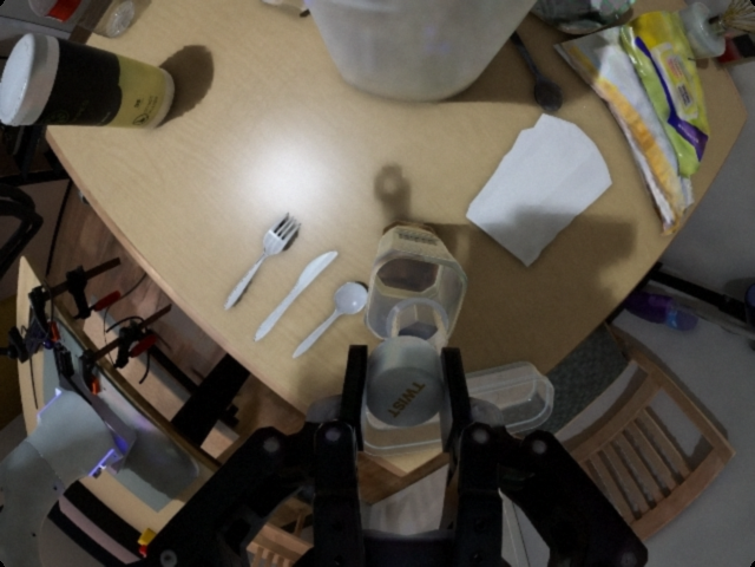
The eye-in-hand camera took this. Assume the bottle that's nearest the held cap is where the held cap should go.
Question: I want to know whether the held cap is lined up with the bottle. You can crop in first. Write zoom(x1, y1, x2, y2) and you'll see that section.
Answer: zoom(330, 280, 470, 420)
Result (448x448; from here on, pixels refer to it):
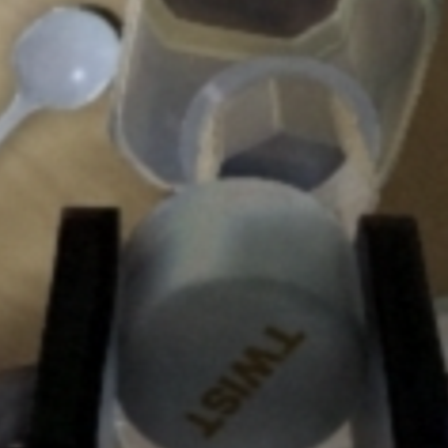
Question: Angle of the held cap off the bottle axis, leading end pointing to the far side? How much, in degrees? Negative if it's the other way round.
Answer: +1
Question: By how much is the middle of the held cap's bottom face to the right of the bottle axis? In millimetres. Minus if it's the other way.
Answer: -7.5
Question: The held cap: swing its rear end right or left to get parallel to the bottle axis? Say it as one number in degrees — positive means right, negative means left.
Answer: 0
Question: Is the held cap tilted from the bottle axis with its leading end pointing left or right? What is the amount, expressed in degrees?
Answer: 0 degrees
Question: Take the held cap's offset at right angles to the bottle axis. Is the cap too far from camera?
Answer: Yes
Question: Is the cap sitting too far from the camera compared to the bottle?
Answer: Yes
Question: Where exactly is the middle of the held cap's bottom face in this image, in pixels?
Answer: (236, 282)
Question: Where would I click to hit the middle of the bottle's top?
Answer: (287, 207)
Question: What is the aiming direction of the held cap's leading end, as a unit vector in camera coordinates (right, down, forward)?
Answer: [0.06, -0.30, 0.95]
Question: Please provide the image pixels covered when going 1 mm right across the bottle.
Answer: 7.0
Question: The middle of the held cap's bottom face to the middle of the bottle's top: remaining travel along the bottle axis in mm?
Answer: 15.0 mm
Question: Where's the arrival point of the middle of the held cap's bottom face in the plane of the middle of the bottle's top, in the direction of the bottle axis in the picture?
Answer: (235, 226)
